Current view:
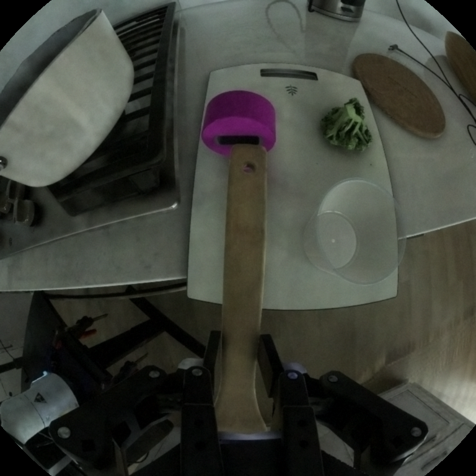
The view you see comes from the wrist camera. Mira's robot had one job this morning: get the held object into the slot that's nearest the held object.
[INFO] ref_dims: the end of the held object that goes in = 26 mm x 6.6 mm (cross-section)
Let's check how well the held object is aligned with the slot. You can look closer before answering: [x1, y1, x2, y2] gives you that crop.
[190, 110, 390, 310]
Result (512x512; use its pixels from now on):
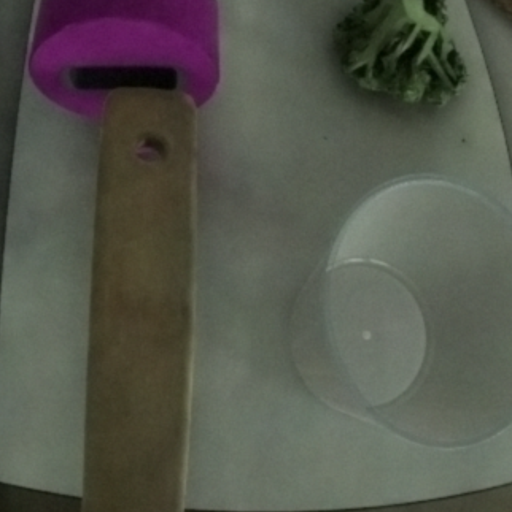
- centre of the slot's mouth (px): (123, 78)
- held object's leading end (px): (150, 91)
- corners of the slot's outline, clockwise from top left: (66, 67), (177, 67), (177, 90), (73, 89)
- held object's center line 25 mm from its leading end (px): (147, 170)
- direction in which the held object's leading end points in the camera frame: [0.05, -0.99, 0.13]
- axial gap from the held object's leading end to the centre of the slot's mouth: 6.5 mm
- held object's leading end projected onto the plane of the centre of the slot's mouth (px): (151, 72)

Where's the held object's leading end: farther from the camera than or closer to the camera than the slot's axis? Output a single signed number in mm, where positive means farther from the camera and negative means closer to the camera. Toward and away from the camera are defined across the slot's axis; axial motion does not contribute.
-4.1

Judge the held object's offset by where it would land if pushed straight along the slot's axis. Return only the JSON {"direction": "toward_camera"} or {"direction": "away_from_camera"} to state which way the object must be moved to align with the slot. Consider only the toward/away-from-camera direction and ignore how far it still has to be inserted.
{"direction": "away_from_camera"}

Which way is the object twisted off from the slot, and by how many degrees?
Clockwise, 7.1°

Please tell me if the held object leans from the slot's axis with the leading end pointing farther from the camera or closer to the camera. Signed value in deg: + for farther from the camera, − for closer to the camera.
+0.4

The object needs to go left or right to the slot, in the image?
Left

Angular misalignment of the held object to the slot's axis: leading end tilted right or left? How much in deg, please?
1.0° left

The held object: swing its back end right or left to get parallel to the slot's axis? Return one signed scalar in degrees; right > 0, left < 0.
-1.0
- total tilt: 1.1°
